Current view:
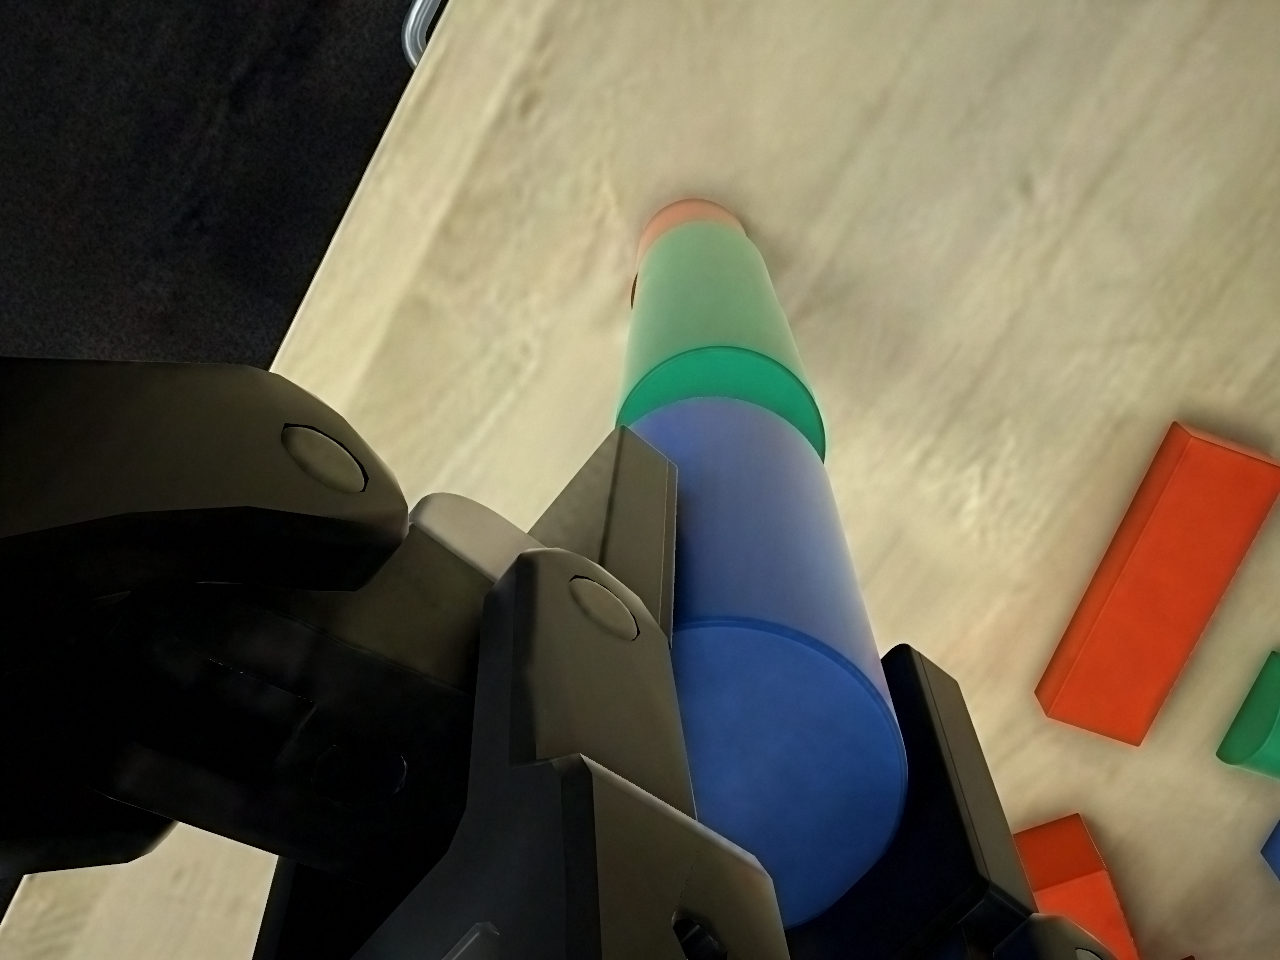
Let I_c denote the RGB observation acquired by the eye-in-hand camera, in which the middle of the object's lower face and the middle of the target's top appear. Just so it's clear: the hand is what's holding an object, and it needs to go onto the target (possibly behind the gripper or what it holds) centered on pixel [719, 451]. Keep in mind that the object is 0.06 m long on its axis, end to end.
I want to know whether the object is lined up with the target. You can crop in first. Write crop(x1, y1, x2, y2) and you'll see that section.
crop(240, 70, 1010, 840)
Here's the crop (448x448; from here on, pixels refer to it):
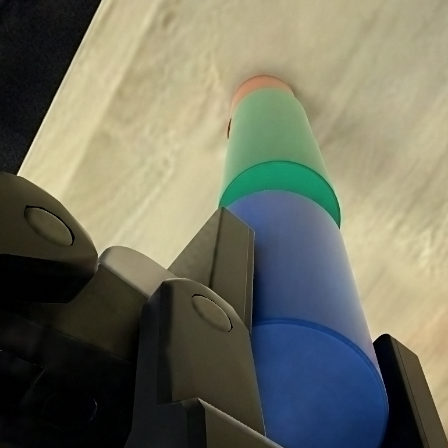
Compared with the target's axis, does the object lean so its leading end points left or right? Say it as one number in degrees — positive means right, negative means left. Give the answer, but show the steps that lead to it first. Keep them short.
Leading end at [273, 257]
50 mm back along its center line: [278, 381]
If it were straight, that would be at [281, 381]
The difference has a component of 3.4 px left
At about 6.85 px/mm, that's 3.4 / 6.85 = 0.5 mm
Its rear end leans asin(0.5 / 50) = 1° that way, so its leading end points right
Final answer: 1
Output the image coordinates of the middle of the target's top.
[278, 221]
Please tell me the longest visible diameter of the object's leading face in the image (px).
142
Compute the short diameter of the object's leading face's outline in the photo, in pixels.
131
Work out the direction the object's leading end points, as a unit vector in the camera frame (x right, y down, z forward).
[0.04, -0.34, 0.94]
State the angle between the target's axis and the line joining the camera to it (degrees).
19
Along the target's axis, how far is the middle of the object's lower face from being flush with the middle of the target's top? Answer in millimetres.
23.9 mm
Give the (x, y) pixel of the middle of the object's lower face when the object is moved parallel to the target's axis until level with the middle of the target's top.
[271, 220]
